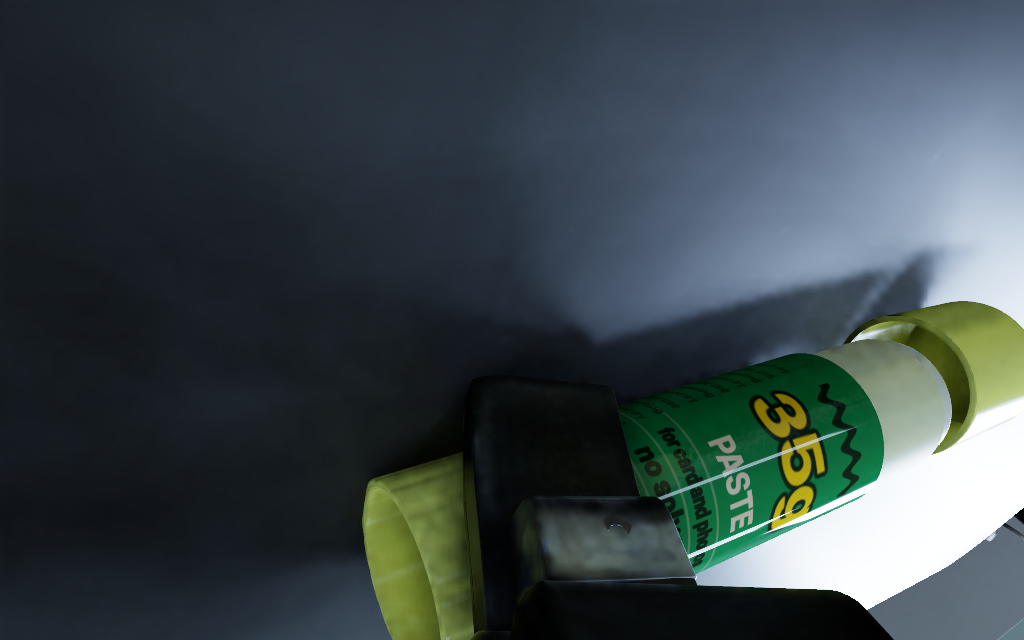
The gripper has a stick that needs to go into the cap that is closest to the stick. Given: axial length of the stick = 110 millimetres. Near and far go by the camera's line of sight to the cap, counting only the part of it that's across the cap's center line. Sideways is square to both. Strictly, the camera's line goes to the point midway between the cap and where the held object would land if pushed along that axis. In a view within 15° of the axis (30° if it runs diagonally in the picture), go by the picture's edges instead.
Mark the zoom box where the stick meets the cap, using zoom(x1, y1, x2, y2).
zoom(444, 60, 1024, 640)
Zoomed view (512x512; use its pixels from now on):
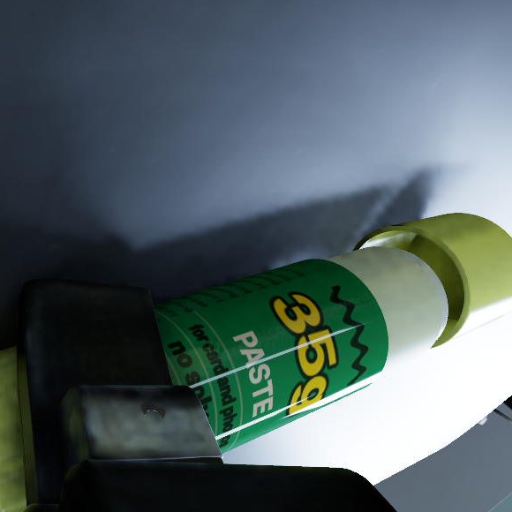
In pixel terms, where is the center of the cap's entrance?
(402, 288)
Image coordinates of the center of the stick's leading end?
(396, 298)
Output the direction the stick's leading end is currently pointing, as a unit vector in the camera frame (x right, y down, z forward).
[0.86, -0.18, 0.48]
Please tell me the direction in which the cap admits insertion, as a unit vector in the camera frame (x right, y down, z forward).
[0.82, -0.13, 0.55]
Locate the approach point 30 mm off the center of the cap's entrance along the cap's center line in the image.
(327, 312)
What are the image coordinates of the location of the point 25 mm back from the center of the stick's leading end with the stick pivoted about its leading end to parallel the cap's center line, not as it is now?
(333, 320)
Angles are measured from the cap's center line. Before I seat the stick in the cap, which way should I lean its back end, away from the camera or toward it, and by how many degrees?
Toward the camera, by 6 degrees.
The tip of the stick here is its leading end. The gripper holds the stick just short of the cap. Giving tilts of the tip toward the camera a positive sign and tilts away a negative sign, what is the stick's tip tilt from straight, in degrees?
+6°
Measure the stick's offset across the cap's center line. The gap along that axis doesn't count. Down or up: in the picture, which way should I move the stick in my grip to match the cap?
up
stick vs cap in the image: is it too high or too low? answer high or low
low
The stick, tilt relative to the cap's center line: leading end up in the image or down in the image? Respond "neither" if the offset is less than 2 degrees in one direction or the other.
neither
